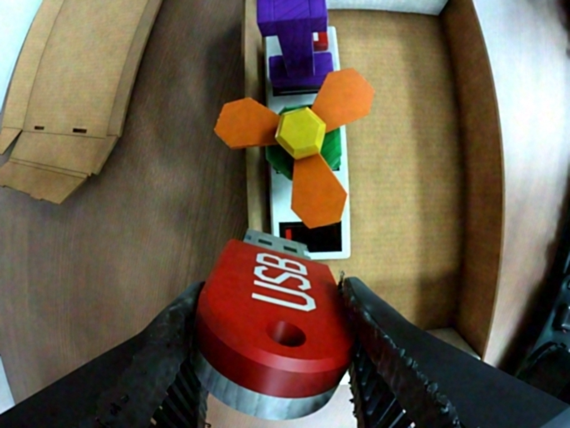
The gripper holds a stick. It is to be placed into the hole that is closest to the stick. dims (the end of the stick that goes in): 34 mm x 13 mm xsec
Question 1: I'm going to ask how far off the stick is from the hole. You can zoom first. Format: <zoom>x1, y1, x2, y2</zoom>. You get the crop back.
<zoom>160, 140, 440, 420</zoom>
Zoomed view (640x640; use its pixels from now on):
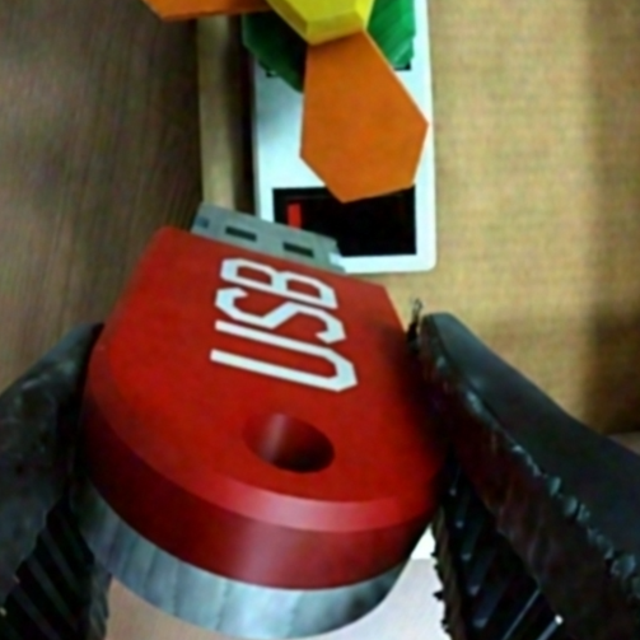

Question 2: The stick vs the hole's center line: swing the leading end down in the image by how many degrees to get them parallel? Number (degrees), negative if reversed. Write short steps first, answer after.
Leading end at (261, 242)
50 mm back along its center line: (260, 333)
If it were straight, that would be at (217, 297)
The difference has a component of 35.6 px down in the image
At about 5.47 px/mm, that's 35.6 / 5.47 = 6.5 mm
Its back end leans asin(6.5 / 50) = 7° that way, so its leading end points up in the image
=> 7

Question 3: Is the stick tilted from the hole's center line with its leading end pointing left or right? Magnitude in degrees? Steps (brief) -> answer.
Leading end at (261, 242)
50 mm back along its center line: (260, 333)
If it were straight, that would be at (217, 297)
The difference has a component of 41.4 px right
At about 5.68 px/mm, that's 41.4 / 5.68 = 7.3 mm
Its back end leans asin(7.3 / 50) = 8° that way, so its leading end points left
=> 8 degrees left

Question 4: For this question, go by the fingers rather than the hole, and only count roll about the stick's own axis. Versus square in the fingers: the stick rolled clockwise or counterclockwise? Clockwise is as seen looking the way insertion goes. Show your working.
Across its leading end, its midline runs from (196, 224) to (326, 260)
Square in the fingers, that would run from (194, 244) to (329, 240)
So it's rolled about 18° clockwise
=> clockwise

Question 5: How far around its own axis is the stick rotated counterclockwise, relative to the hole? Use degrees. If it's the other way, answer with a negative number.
-20

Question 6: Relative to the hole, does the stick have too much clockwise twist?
Yes.
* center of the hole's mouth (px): (344, 221)
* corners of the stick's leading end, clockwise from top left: (202, 200), (334, 237), (318, 282), (189, 247)
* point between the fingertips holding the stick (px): (266, 355)
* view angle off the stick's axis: 18 degrees
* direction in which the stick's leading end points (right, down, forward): [-0.03, -0.21, 0.98]
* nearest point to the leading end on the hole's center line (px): (340, 245)
